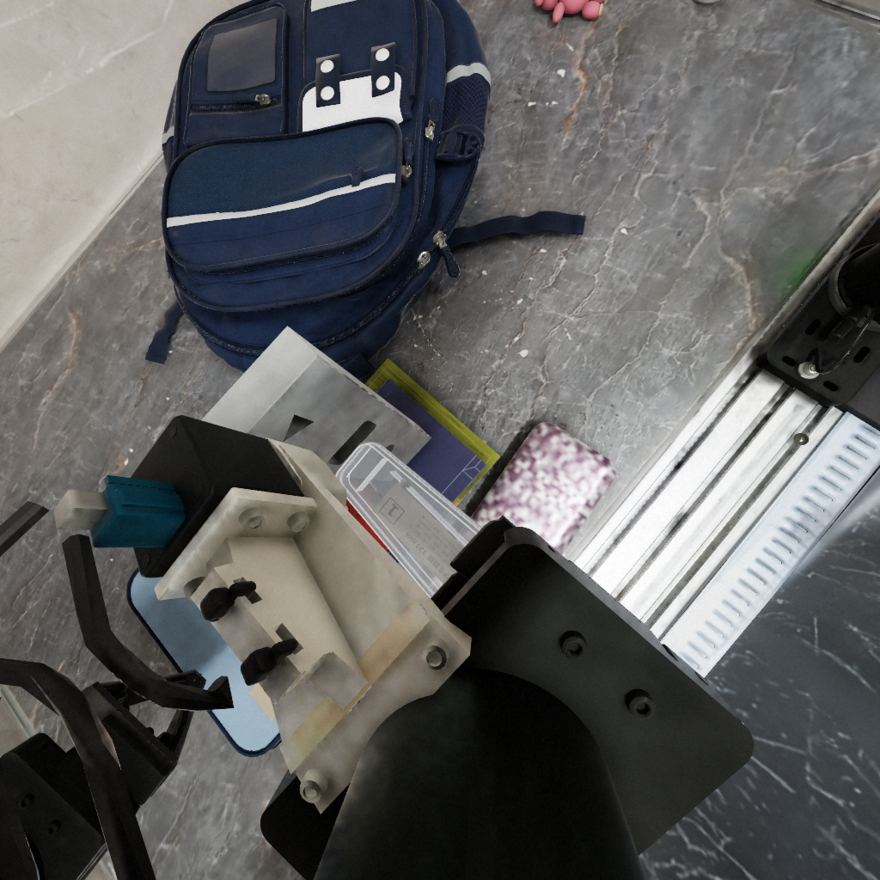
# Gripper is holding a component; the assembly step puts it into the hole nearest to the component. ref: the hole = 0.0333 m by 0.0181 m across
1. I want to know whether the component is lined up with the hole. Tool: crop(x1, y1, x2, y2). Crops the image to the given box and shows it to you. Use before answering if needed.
crop(270, 360, 490, 580)
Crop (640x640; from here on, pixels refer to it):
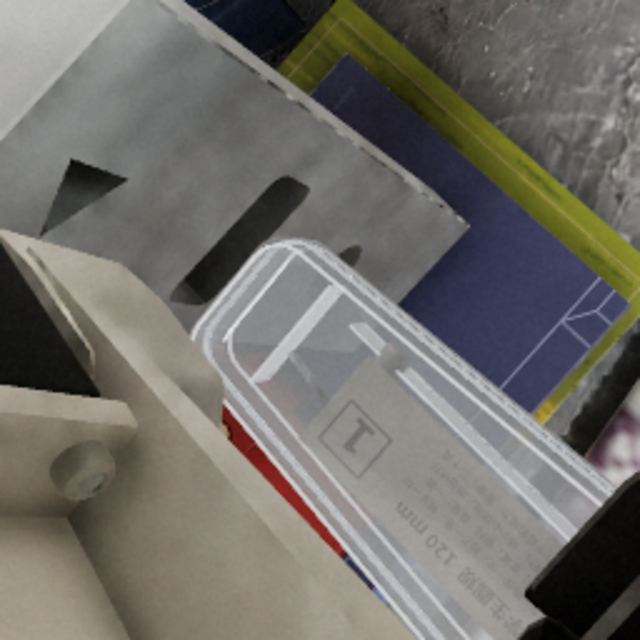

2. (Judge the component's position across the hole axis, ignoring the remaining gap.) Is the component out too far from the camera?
No

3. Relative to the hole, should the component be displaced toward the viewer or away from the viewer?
Away from the viewer

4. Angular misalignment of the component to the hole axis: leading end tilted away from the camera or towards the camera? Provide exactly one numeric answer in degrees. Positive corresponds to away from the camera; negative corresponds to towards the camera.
0

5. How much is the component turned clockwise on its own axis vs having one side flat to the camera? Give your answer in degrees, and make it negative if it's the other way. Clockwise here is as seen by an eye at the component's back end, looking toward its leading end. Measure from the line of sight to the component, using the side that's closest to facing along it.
-19

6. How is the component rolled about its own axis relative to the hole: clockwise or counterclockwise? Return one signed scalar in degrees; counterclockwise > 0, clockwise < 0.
7

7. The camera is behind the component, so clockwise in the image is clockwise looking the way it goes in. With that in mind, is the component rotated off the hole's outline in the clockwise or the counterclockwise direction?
It's rotated off in the counterclockwise direction.

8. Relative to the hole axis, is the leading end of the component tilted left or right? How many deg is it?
left, 1 degree
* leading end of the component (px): (240, 285)
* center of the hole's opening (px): (241, 242)
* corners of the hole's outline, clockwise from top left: (281, 172), (314, 189), (205, 307), (163, 300)
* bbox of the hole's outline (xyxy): [163, 172, 314, 307]
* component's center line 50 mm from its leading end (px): (428, 473)
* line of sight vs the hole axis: 68 degrees
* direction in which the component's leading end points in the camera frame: [-0.72, -0.66, 0.22]
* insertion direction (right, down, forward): [-0.71, -0.67, 0.22]
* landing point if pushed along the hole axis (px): (208, 251)
